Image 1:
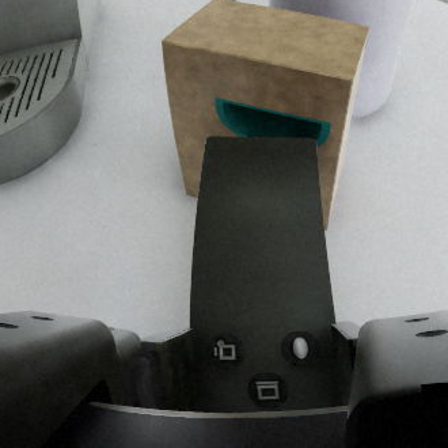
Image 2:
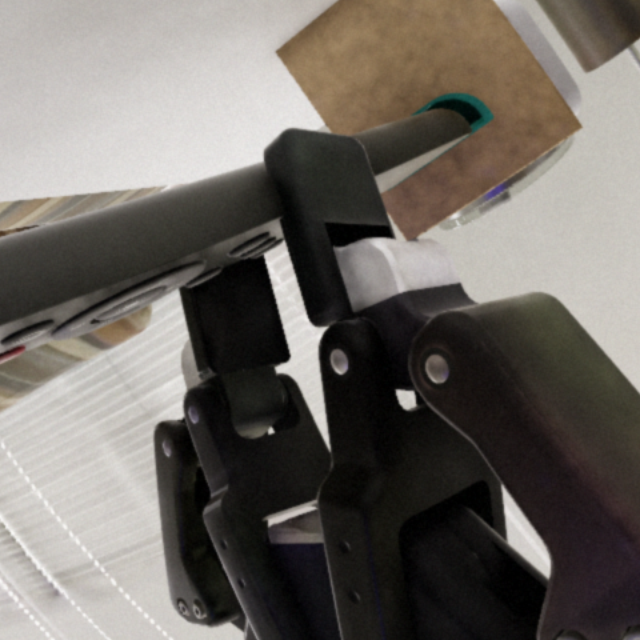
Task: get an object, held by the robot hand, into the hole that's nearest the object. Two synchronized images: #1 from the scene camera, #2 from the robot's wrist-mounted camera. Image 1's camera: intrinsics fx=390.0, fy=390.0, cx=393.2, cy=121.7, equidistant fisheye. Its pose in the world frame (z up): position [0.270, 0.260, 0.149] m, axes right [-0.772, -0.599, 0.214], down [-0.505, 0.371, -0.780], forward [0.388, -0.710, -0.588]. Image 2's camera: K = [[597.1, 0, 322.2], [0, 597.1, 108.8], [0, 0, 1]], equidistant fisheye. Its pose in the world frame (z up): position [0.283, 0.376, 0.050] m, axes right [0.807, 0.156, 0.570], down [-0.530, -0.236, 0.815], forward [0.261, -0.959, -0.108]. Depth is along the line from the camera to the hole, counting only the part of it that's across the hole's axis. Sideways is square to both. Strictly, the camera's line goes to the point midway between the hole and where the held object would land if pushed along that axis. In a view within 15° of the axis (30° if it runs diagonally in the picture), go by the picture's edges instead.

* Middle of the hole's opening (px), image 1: (270, 127)
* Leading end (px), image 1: (261, 149)
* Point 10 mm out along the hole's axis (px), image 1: (262, 145)
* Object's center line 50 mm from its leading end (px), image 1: (261, 287)
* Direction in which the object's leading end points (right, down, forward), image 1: [-0.18, -0.73, 0.66]
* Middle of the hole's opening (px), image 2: (426, 135)
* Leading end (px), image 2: (419, 143)
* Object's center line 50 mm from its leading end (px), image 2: (323, 181)
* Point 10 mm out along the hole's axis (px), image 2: (421, 139)
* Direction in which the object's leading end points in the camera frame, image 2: [0.60, -0.14, 0.79]
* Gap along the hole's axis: 12.6 mm
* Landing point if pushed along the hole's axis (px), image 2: (425, 137)
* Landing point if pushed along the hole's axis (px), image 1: (272, 127)

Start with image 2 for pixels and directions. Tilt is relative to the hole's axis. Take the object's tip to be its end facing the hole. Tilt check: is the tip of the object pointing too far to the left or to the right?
right

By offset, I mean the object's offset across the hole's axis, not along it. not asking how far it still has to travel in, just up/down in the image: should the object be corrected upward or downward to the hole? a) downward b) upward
b

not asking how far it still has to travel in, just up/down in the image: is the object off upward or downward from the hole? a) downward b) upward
a

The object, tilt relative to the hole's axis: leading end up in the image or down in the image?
Up

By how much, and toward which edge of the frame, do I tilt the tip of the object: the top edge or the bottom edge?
3° toward the bottom edge
